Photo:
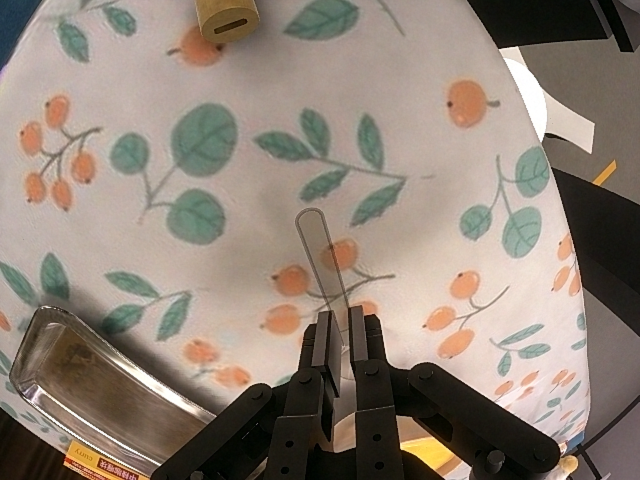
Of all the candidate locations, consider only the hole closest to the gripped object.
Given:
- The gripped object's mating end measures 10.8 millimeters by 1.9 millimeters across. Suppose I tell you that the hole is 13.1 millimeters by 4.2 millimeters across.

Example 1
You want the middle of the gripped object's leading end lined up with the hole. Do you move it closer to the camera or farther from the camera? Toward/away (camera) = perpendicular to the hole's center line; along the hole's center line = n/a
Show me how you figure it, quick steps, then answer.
Leading end at x=306, y=208, hole at x=230, y=26
Gap along the axis ≈ 74.4 mm
Pushed straight in, it lands at x=252, y=30
Its miss has a component of 10.1 px farther from the camera
Scale that way ≈ 1.43 px/mm
Offset = 10.1 / 1.43 = 7.1 mm
Answer: Closer

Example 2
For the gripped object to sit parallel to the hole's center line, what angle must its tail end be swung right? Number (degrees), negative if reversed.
-2

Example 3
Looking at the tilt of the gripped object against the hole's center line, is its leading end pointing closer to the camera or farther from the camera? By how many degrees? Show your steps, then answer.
If it were straight, the gripped object would be seen about 88° from end-on
It's seen about 121° from end-on
Its tail end leans 121 - 88 = 33° farther from the camera, so its leading end points closer to the camera
Answer: 33 degrees closer

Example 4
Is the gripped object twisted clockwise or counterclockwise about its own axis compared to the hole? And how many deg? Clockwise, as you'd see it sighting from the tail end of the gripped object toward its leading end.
7 degrees clockwise

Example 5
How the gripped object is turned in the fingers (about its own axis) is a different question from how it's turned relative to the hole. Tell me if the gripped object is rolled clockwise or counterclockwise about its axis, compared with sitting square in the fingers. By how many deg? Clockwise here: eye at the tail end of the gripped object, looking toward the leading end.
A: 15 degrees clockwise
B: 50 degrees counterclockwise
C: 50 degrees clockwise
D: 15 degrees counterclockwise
A

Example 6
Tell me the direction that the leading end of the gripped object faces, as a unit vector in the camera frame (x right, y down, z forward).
[-0.24, -0.75, -0.61]

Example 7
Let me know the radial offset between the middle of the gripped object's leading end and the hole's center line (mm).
10.5
